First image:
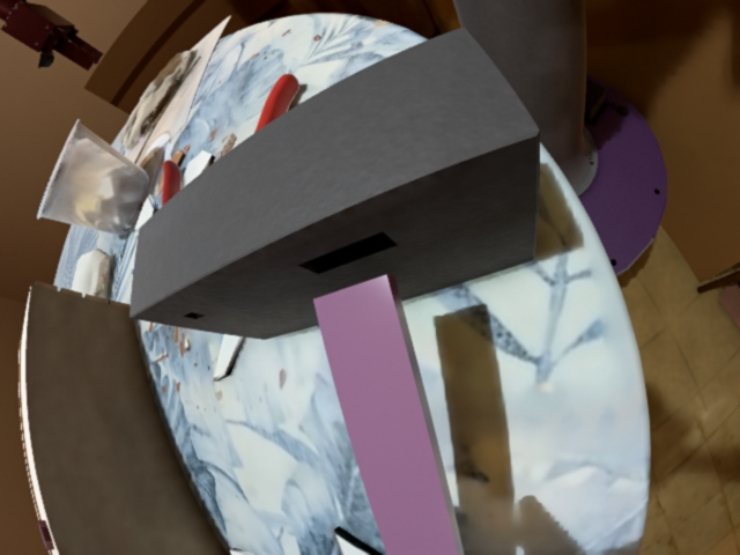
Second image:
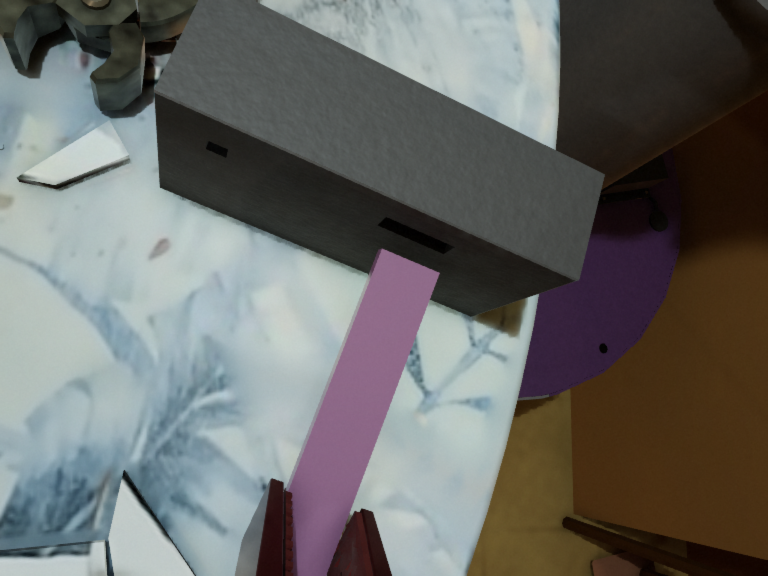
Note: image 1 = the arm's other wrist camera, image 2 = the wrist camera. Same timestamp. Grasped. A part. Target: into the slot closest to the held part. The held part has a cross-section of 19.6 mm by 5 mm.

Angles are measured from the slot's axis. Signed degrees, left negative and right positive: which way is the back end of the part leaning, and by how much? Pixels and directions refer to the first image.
+5°
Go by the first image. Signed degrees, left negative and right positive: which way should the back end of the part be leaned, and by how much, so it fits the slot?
-5°
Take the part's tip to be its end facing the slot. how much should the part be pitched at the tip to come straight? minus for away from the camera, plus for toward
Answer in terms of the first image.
-10°
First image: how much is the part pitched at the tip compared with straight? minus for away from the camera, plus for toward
+10°
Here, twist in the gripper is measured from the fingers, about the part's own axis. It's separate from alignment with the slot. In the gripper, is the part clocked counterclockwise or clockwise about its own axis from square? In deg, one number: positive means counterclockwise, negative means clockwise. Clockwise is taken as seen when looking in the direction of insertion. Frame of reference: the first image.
1
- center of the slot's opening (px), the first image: (346, 255)
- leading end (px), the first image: (352, 287)
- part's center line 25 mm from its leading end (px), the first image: (379, 392)
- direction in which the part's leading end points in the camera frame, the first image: [-0.25, -0.95, 0.17]
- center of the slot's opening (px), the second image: (415, 236)
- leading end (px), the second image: (409, 261)
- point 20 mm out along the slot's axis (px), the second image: (396, 294)
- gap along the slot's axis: 8.7 mm
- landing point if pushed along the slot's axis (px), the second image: (417, 236)
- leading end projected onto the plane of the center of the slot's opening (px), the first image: (347, 254)
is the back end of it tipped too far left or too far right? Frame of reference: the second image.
left
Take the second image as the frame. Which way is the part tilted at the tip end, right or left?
Right
